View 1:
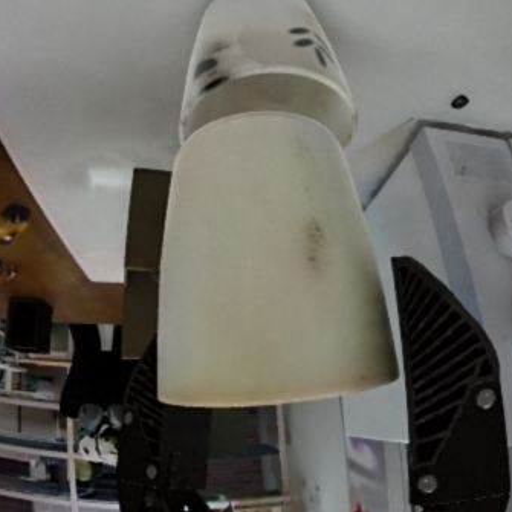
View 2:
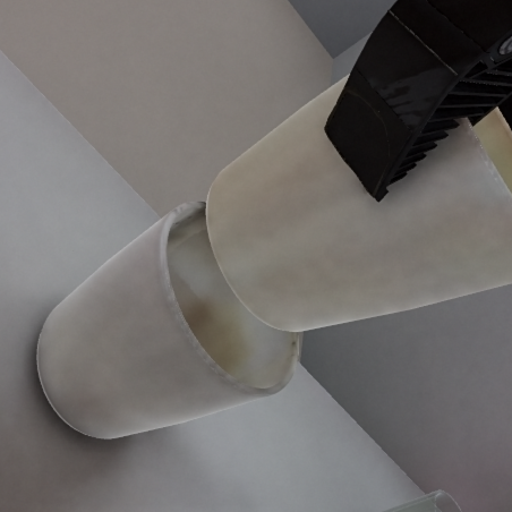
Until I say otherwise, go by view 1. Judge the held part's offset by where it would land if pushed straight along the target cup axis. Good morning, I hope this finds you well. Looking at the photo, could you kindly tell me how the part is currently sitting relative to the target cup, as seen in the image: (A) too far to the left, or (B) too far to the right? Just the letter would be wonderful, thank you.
A
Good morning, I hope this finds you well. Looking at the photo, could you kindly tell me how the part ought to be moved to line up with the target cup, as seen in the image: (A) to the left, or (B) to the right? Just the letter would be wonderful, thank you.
B
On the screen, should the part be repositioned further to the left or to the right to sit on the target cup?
It should be repositioned further to the right.
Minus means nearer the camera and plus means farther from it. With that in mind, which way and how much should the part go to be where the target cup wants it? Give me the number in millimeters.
+8.1 mm
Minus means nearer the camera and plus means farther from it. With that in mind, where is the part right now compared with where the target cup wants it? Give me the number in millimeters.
-8.1 mm
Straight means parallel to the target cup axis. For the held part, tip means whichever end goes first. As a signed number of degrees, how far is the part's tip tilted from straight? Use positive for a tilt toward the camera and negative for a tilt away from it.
+5.4°
